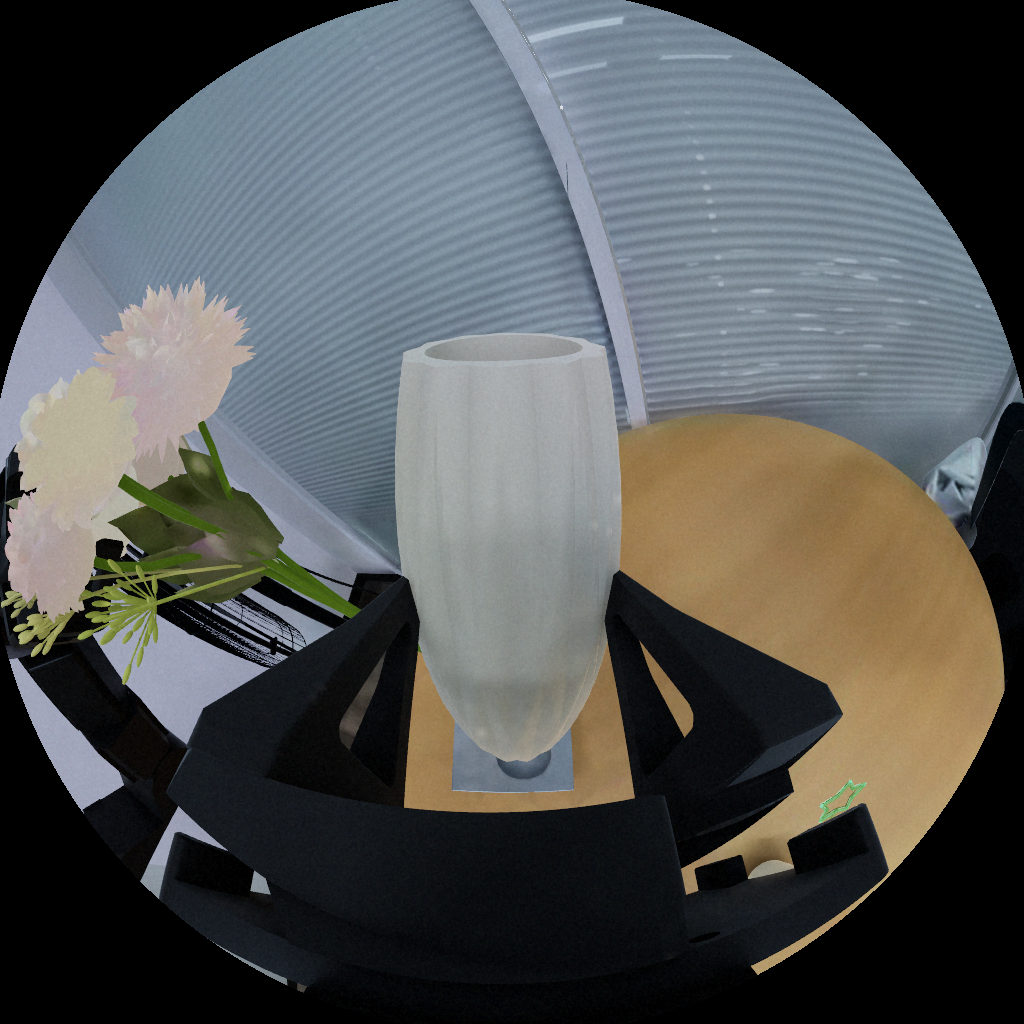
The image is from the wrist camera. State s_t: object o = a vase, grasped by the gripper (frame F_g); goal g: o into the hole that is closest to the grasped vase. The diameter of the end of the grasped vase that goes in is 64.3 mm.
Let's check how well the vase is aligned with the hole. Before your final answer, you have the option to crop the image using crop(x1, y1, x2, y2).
crop(200, 370, 790, 960)
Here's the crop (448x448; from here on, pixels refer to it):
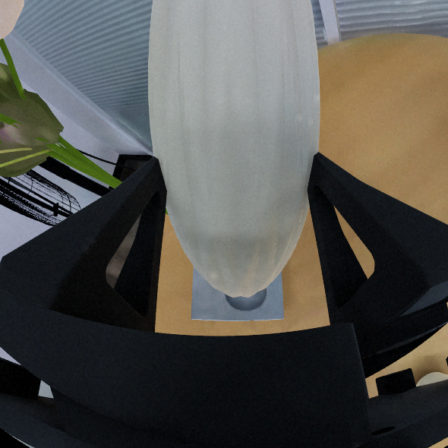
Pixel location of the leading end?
(240, 271)
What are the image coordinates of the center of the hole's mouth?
(245, 289)
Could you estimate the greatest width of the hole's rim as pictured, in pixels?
46 px
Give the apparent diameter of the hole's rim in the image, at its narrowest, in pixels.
42 px
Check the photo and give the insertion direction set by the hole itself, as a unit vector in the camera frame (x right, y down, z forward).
[0.03, 0.69, 0.73]
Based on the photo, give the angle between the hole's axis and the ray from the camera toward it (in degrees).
5°
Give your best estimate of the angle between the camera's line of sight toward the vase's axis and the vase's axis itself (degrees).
20°
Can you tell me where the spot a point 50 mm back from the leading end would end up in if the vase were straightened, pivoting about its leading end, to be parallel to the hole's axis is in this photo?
(239, 259)
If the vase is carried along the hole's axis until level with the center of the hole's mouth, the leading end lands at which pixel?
(242, 289)
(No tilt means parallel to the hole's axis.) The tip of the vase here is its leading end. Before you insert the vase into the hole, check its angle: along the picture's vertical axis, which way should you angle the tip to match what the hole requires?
Up
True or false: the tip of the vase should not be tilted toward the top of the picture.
False
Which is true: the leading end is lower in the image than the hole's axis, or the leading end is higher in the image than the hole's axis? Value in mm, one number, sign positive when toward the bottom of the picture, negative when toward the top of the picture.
0.4
